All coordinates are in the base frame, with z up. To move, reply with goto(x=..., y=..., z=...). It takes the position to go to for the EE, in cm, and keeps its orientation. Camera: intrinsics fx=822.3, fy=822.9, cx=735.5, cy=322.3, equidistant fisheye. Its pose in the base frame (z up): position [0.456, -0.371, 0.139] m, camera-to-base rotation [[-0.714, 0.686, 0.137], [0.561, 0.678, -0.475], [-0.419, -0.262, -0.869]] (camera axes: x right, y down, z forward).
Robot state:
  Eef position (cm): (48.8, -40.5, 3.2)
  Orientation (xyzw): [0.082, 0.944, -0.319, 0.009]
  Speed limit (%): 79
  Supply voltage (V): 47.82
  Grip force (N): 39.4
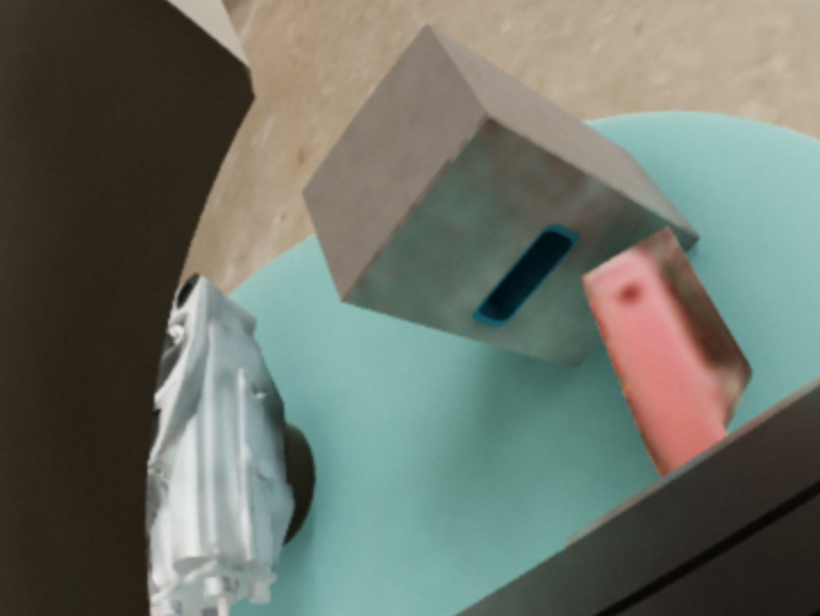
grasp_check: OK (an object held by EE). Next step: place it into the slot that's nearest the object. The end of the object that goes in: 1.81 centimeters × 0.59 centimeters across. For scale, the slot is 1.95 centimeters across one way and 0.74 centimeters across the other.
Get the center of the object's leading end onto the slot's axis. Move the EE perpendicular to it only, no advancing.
goto(x=50.2, y=-40.5, z=4.2)

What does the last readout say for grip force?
39.4 N
